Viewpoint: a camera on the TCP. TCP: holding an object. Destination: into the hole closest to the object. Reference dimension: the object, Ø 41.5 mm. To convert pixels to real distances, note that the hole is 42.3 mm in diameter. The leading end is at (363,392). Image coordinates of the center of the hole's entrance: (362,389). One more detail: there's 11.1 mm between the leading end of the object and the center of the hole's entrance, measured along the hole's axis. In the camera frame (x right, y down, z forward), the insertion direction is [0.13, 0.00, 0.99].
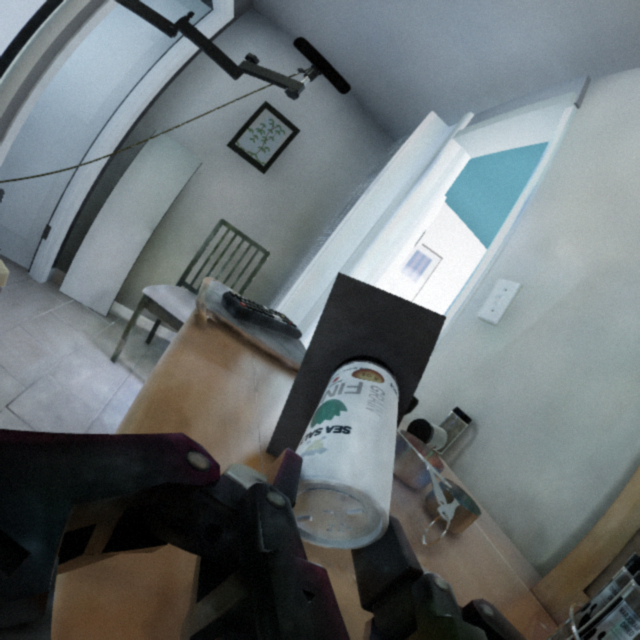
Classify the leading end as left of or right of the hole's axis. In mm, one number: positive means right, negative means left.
0.1
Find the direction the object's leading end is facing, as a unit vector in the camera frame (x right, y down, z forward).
[0.24, -0.29, 0.93]
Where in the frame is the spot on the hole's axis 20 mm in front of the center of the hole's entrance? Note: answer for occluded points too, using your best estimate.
(362,397)
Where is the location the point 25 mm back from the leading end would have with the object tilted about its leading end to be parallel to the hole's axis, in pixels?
(363,404)
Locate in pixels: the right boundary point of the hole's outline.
(397,389)
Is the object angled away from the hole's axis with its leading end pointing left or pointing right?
Right
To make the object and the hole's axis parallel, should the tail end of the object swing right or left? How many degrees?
6.8 degrees right
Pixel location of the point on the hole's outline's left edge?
(328,389)
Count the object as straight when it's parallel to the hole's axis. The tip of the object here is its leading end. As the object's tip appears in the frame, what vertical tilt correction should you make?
Tip tilted down
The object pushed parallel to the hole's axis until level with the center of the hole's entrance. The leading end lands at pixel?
(363,388)
